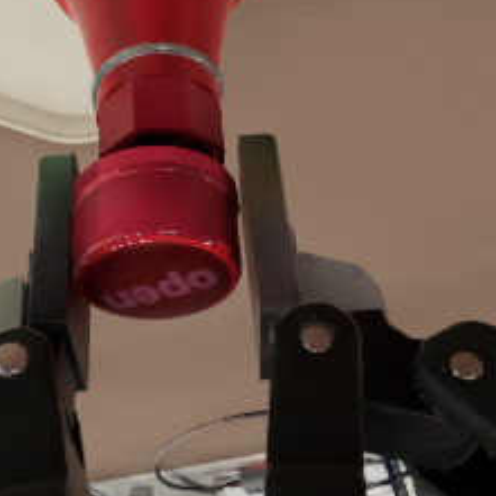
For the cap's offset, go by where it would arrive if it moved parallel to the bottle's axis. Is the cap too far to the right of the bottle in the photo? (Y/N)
N
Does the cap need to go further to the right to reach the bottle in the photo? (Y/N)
Y
